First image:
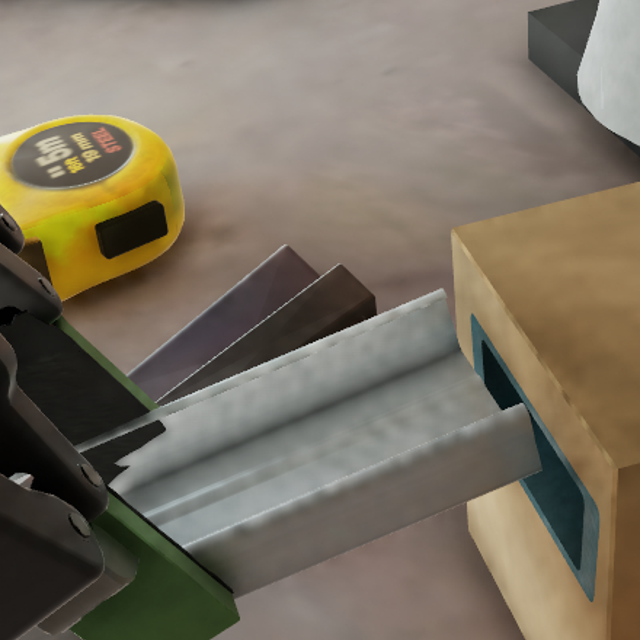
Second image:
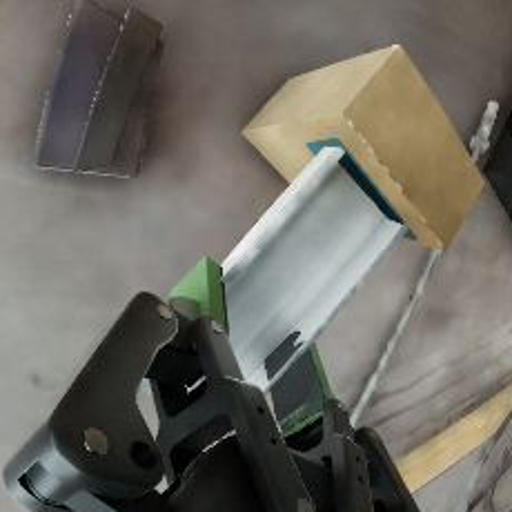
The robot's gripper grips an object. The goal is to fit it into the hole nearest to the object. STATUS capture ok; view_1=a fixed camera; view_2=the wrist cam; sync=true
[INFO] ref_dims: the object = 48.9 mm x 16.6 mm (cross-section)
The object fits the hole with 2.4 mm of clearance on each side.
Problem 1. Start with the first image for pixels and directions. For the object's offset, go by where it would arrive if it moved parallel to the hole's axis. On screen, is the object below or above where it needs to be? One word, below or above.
above

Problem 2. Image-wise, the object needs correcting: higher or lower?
Lower

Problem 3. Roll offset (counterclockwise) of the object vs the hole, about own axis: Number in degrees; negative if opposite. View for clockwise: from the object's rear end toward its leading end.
3

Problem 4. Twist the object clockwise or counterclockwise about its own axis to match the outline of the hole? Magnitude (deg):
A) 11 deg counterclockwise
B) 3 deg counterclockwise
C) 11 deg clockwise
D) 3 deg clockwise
D

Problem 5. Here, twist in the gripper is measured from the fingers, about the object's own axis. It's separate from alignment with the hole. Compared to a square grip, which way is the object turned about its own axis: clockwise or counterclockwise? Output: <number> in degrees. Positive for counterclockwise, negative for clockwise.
3

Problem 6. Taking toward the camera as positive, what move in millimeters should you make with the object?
-2.5 mm

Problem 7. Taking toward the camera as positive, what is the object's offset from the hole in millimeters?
2.5 mm

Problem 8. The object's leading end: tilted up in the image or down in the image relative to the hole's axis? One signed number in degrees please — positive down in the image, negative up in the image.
-8

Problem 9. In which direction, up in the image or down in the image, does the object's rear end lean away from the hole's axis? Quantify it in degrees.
Down, 8 deg

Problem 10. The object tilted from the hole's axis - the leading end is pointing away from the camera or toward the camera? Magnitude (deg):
Toward, 6 deg
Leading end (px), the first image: [490, 376]
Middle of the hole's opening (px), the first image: [529, 451]
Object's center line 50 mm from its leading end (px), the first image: [256, 474]
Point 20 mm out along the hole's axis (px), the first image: [434, 477]
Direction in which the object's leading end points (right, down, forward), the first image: [0.92, -0.39, -0.01]
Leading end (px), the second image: [367, 187]
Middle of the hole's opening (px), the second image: [363, 192]
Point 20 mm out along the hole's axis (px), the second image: [338, 226]
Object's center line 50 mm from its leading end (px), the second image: [287, 279]
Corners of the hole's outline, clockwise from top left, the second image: [314, 151], [343, 149], [408, 231], [378, 226]
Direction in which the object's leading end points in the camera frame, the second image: [0.65, -0.76, 0.07]
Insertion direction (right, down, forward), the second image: [0.58, -0.79, 0.22]
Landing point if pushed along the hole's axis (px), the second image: [372, 179]
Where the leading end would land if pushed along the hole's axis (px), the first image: [512, 371]

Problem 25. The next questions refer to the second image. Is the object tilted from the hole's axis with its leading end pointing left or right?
Right

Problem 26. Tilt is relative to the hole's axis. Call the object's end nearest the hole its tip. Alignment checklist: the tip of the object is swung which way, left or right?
right
